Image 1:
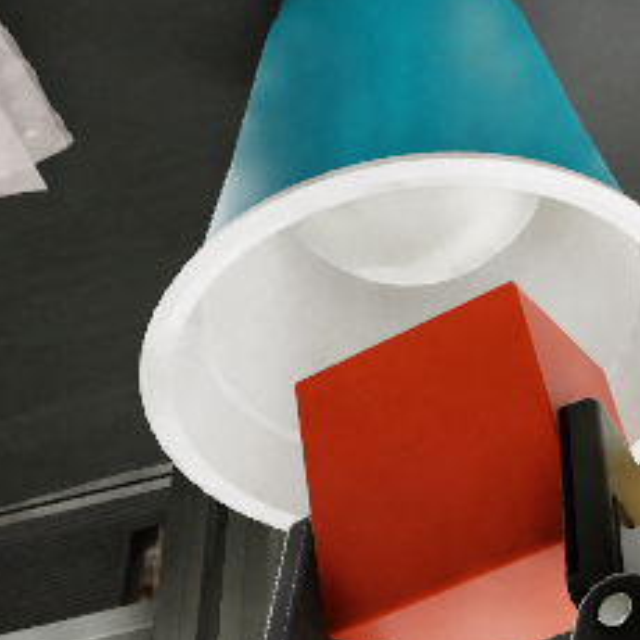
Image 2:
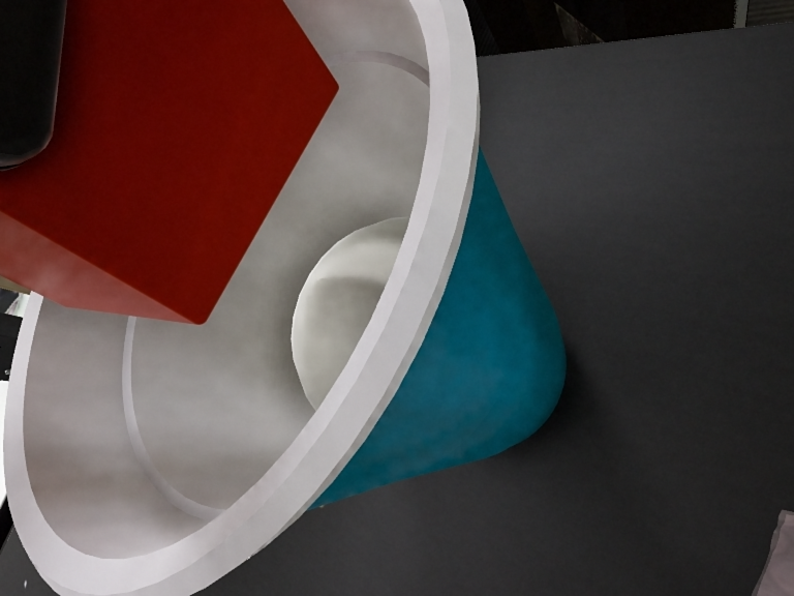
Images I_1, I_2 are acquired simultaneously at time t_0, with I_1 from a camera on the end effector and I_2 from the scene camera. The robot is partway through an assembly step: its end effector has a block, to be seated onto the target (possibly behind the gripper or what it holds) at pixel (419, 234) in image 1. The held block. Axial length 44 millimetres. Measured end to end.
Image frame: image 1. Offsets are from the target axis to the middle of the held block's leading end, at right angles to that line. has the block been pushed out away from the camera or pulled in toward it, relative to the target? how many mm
pushed out away from the camera, 4.5 mm
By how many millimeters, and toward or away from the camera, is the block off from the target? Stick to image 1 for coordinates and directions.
4.5 mm away from the camera.
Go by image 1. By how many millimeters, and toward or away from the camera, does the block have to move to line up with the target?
4.5 mm toward the camera.
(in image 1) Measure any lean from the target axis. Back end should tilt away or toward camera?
toward
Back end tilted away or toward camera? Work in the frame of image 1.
away
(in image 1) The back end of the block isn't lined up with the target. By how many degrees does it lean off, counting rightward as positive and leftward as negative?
+5°
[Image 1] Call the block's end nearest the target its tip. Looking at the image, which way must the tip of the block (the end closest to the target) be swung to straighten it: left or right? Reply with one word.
right
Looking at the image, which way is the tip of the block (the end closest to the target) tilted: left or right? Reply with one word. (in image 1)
left
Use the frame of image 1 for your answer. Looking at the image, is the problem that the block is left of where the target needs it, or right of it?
It's right of it.
